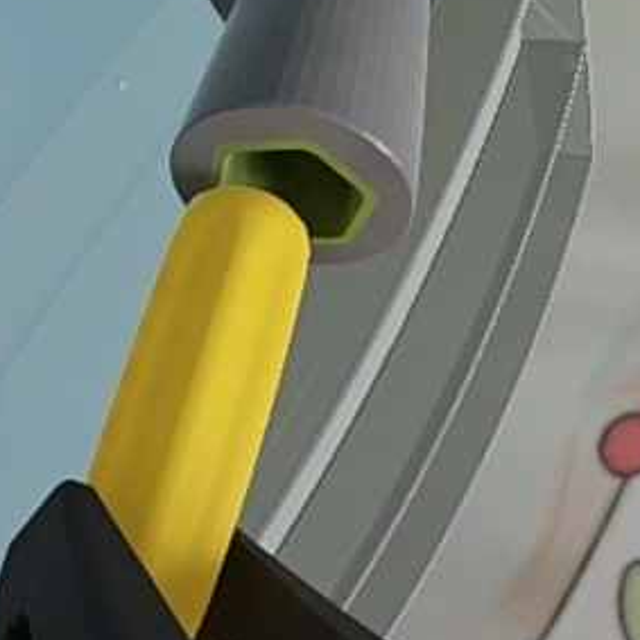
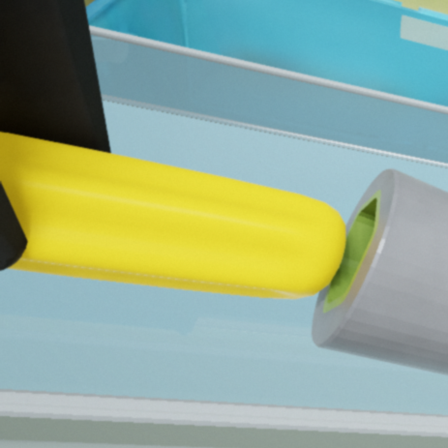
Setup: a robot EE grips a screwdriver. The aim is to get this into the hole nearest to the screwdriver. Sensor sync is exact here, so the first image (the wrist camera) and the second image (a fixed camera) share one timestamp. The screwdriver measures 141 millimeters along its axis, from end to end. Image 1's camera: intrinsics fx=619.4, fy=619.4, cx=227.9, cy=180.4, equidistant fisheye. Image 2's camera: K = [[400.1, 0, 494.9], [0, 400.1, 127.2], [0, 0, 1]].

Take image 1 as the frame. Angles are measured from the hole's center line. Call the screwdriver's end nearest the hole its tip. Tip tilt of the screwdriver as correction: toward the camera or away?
As correction, the tip should be tilted 8° away from the camera.
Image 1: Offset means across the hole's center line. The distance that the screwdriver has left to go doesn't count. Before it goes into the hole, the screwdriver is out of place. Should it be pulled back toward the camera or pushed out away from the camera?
Pulled back
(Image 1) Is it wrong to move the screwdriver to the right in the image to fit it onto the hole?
No
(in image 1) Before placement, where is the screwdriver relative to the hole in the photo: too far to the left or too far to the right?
It's too far to the left.
